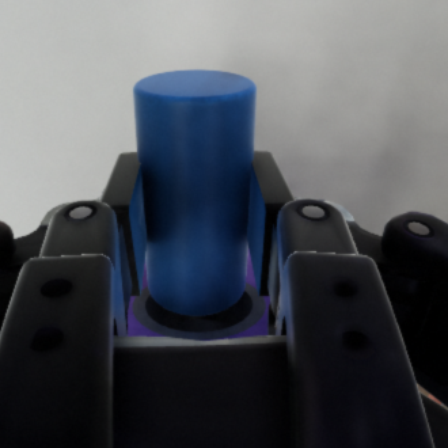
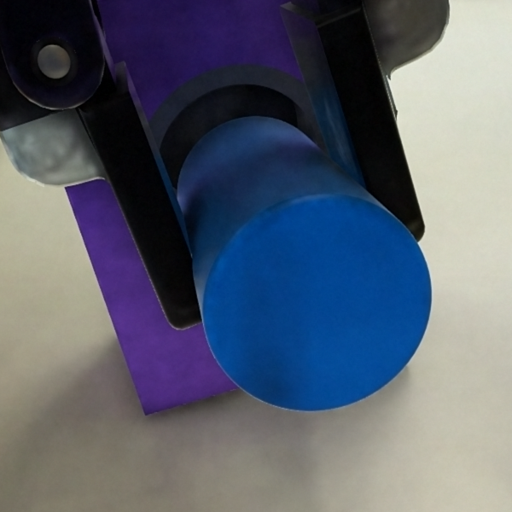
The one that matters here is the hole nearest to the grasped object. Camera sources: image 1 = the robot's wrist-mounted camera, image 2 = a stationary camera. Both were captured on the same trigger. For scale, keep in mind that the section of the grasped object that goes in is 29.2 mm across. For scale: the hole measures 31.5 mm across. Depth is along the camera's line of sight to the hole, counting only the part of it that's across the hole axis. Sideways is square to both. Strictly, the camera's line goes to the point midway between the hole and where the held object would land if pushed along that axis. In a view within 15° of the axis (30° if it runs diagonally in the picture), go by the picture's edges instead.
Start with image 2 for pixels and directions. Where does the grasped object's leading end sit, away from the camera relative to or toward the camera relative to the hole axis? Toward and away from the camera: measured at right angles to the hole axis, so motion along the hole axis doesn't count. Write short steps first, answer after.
Image 2: leading end at (252, 191), hole at (238, 163)
Image 1: leading end at (196, 284), hole at (199, 302)
Let g be the gap along the axis, d the offset away from image 2's camera, and s the offset to the right in image 2
s ≈ 0.0 mm
In image 2 it looks 6.0 mm out along the axis: 0.44 g + 0.9 d = 6.0
In image 1 it looks 5.5 mm out along the axis: 0.87 g + 0.49 d - 0.06 s = 5.5
Solving: g = 3.5 mm, d = 4.9 mm
So: away
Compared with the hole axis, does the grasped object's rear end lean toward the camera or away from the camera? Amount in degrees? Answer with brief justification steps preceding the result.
If it were straight, the grasped object would be seen about 28° from end-on
It's seen about 16° from end-on
Its rear end leans 28 - 16 = 12° toward the camera, so its leading end points away from the camera
So: toward, 12 degrees
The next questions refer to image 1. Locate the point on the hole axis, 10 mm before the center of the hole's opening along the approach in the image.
(198, 271)
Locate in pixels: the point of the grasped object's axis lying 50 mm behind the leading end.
(195, 122)
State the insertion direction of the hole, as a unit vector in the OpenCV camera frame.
[0.03, 0.92, 0.40]
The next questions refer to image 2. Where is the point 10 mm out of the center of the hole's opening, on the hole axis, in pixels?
(249, 184)
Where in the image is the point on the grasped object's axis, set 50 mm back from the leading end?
(303, 279)
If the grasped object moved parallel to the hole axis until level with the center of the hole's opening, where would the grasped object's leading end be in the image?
(248, 183)
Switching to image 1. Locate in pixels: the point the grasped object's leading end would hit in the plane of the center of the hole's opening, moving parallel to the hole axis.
(196, 294)
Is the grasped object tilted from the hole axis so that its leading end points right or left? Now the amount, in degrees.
0 degrees
